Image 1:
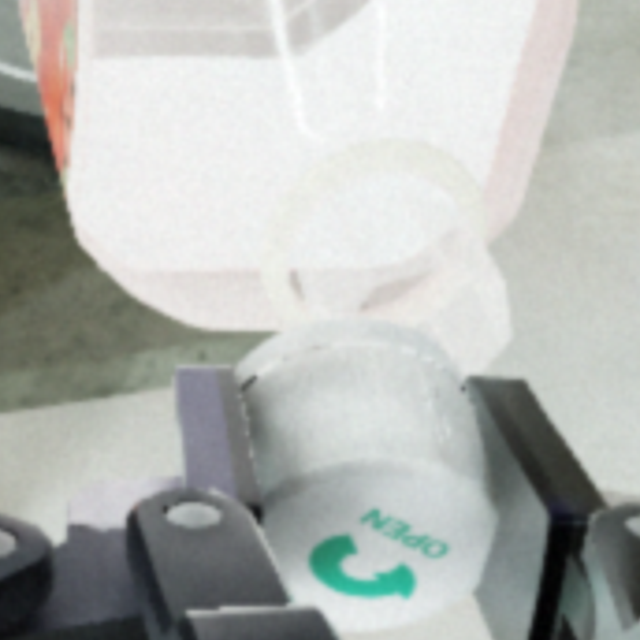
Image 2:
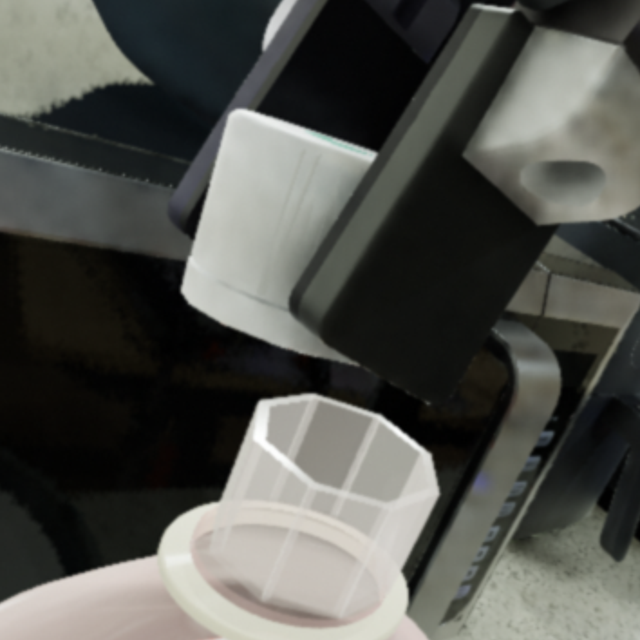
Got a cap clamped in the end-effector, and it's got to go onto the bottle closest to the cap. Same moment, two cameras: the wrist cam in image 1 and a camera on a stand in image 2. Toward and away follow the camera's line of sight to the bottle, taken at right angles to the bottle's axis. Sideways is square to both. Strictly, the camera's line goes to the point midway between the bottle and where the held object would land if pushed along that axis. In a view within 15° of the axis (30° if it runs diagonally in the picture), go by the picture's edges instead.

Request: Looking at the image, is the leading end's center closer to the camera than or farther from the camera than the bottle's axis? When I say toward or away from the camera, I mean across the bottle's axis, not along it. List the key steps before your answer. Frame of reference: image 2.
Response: Image 2: leading end at [311, 328], bottle at [349, 447]
Image 1: leading end at [339, 411], bottle at [420, 338]
Let g be the gap along the axis, d the offset away from image 2's camera, and s the offset to the right in image 2
s ≈ -10.1 mm
In image 2 it looks 12.1 mm out along the axis: 0.89 g + 0.46 d + 0.02 s = 12.1
In image 1 it looks 4.2 mm out along the axis: 0.68 g - 0.66 d - 0.31 s = 4.2
Solving: g = 9.6 mm, d = 8.2 mm
Answer: Farther
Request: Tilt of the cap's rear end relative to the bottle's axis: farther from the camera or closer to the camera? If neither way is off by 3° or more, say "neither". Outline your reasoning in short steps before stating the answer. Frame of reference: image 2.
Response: Leading end at [311, 328]
20 mm back along its center line: [354, 174]
If it were straight, that would be at [370, 182]
The difference has a component of 3.0 px farther from the camera
At about 1.59 px/mm, that's 3.0 / 1.59 = 1.9 mm
Its rear end leans asin(1.9 / 20) = 5° that way, so its leading end points closer to the camera
Answer: Farther
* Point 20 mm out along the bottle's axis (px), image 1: [468, 443]
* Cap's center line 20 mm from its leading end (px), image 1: [357, 532]
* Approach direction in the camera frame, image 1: [-0.14, -0.65, 0.74]
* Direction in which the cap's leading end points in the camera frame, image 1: [0.00, -0.68, 0.74]
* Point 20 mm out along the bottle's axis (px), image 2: [412, 307]
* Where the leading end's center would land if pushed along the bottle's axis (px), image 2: [286, 390]
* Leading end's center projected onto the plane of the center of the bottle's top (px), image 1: [321, 362]
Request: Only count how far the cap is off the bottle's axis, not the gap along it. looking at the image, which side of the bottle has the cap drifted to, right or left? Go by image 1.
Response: left
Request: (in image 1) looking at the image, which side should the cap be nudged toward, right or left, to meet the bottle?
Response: right
